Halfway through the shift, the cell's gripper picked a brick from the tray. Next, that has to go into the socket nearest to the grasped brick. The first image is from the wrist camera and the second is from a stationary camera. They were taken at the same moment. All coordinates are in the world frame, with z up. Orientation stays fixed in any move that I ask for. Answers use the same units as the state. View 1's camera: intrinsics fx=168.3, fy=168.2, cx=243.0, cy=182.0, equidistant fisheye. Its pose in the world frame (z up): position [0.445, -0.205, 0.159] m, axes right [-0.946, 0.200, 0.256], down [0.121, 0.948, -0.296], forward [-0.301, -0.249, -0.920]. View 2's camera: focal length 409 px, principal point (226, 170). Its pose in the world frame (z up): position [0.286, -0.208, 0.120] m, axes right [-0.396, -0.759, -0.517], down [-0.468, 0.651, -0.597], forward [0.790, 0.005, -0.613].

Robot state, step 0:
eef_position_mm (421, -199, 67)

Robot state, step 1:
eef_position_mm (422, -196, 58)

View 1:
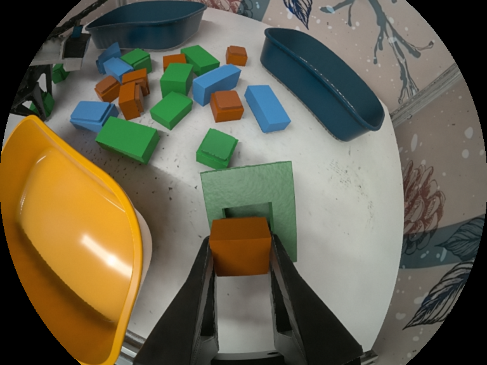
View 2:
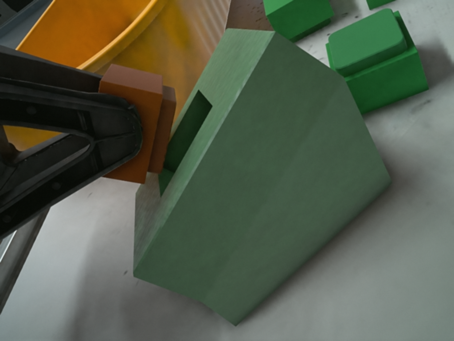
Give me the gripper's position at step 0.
(421, -199, 67)

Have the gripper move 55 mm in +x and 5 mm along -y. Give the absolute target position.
(477, -201, 58)
